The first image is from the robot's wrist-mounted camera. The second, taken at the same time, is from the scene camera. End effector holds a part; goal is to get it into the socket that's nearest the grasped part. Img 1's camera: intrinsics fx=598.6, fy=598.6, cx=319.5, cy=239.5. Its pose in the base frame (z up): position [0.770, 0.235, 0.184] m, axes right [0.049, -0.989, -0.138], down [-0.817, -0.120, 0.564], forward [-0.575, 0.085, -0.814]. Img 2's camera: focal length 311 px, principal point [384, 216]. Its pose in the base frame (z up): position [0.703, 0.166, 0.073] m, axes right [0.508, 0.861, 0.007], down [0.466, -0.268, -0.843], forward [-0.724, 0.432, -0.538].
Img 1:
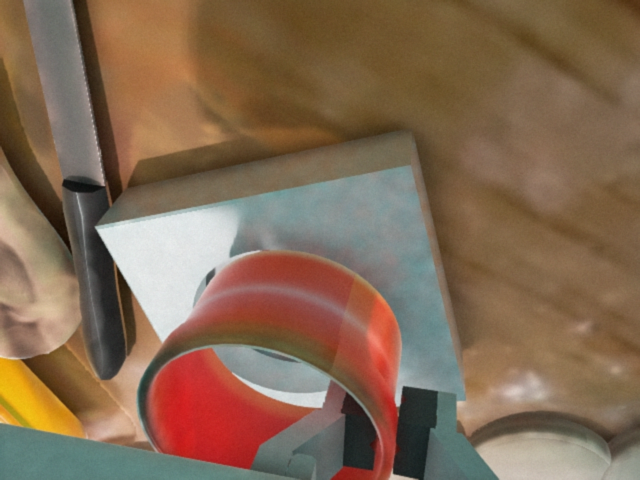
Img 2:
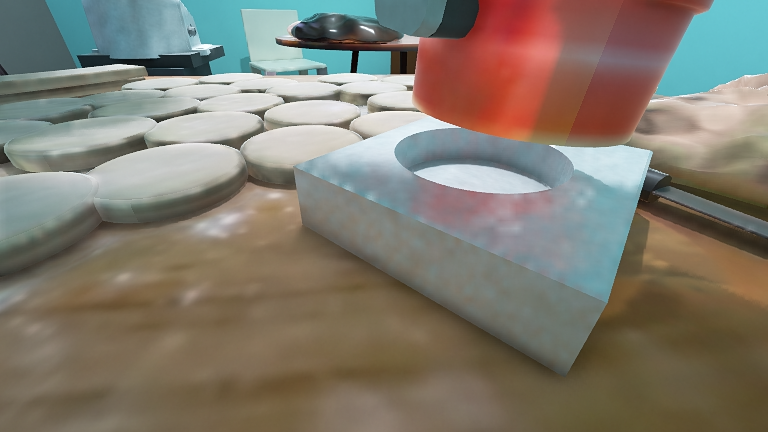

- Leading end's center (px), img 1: [298, 336]
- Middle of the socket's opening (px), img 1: [286, 327]
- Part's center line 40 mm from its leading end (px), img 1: [261, 437]
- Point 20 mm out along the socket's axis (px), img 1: [275, 368]
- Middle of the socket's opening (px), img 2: [479, 153]
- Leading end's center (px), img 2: [512, 112]
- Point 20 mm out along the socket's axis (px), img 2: [488, 102]
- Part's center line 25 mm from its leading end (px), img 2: [539, 21]
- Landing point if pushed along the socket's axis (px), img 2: [498, 172]
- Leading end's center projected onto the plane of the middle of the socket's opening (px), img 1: [308, 294]
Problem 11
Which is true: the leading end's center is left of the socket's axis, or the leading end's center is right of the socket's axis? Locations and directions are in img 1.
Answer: Right
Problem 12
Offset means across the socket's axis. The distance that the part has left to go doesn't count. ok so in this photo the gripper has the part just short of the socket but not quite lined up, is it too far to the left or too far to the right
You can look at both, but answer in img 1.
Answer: too far to the right
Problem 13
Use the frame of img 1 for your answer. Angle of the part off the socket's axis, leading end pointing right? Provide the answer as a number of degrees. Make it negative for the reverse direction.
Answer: +5
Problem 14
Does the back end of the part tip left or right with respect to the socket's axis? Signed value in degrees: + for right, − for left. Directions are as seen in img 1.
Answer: -5
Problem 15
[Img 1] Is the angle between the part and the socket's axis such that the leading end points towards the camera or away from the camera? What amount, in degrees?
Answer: Away, 1°
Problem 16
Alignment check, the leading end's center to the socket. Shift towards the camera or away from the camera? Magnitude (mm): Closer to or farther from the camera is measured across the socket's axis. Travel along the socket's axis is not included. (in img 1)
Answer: Away, 18 mm
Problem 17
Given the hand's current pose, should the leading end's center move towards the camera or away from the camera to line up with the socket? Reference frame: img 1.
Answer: Away
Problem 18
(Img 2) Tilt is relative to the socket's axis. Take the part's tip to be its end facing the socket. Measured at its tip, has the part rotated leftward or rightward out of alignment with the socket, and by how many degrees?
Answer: Leftward, 4°
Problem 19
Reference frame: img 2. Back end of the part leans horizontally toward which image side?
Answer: Right
